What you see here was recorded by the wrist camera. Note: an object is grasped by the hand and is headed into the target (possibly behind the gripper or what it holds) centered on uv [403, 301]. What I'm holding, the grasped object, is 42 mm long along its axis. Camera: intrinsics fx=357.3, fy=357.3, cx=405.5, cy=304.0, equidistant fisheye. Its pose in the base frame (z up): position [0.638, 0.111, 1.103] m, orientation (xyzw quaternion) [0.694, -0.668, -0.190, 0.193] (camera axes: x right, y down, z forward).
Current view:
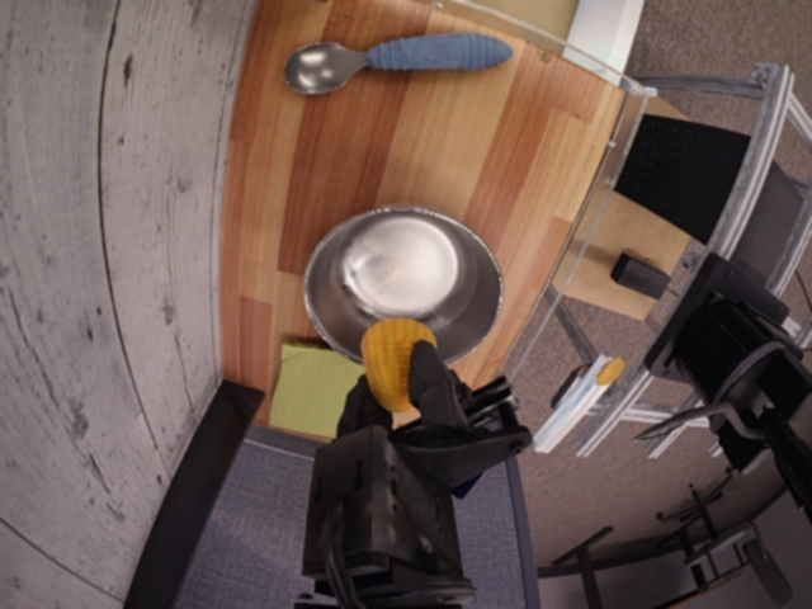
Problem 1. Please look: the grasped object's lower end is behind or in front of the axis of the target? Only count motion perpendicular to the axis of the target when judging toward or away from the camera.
behind
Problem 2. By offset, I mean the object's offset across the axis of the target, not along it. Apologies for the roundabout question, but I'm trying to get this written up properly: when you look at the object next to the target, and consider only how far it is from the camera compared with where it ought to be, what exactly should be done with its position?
Move it closer to the camera
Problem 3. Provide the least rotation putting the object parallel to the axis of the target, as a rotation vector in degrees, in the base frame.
[-1, 3, 0]
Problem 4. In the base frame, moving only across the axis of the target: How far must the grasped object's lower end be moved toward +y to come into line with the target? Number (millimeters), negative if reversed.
-1.8
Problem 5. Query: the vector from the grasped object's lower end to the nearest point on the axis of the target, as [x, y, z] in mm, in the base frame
[12.5, -1.8, 0.0]
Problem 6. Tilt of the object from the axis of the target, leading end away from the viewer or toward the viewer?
toward
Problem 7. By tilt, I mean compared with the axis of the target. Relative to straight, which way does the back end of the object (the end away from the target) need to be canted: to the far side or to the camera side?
Camera side
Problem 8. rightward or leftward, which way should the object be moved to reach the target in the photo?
rightward
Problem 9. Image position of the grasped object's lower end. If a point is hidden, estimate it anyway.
[398, 348]
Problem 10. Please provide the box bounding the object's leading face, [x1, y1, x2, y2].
[361, 318, 436, 374]
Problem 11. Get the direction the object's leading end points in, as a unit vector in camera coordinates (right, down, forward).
[-0.02, -0.57, 0.82]
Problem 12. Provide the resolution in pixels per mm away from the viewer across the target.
1.5
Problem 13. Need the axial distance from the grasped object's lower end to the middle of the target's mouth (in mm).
27.9 mm
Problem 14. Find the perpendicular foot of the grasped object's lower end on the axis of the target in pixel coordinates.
[402, 329]
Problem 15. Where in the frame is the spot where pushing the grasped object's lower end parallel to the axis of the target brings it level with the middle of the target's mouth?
[399, 319]
